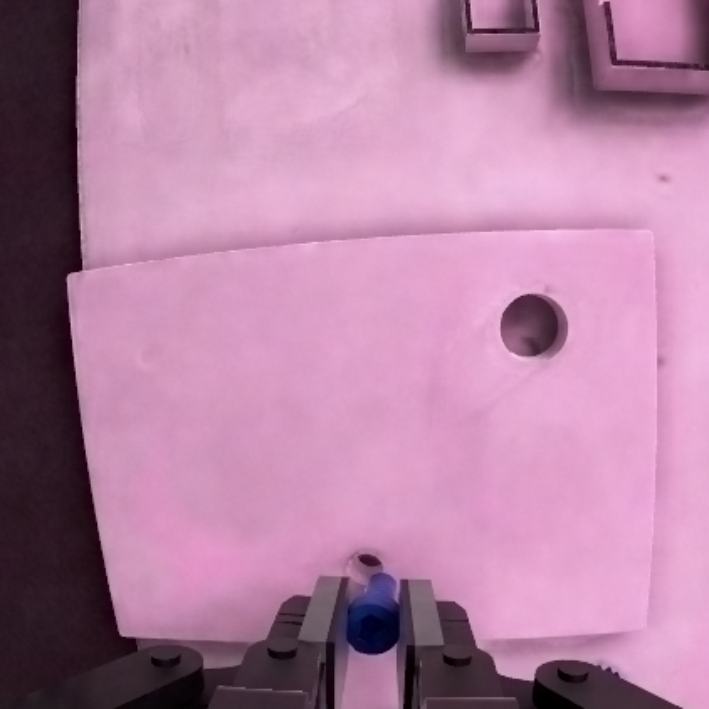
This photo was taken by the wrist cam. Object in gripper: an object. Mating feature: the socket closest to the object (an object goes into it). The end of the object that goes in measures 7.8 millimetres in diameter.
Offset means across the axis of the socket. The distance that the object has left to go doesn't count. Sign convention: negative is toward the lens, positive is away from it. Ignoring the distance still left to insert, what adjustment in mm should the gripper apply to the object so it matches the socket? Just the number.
-1
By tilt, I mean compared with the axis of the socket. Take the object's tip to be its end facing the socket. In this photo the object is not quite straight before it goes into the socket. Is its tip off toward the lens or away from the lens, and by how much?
Away from the lens, 3°
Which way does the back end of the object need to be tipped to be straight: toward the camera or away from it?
The back end needs to be tipped away from the camera.
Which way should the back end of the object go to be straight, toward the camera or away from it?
Away from the camera, by 3°.
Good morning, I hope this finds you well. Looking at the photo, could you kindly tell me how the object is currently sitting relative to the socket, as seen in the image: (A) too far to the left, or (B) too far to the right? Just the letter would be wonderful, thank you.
B
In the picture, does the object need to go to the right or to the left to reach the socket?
It needs to go to the left.
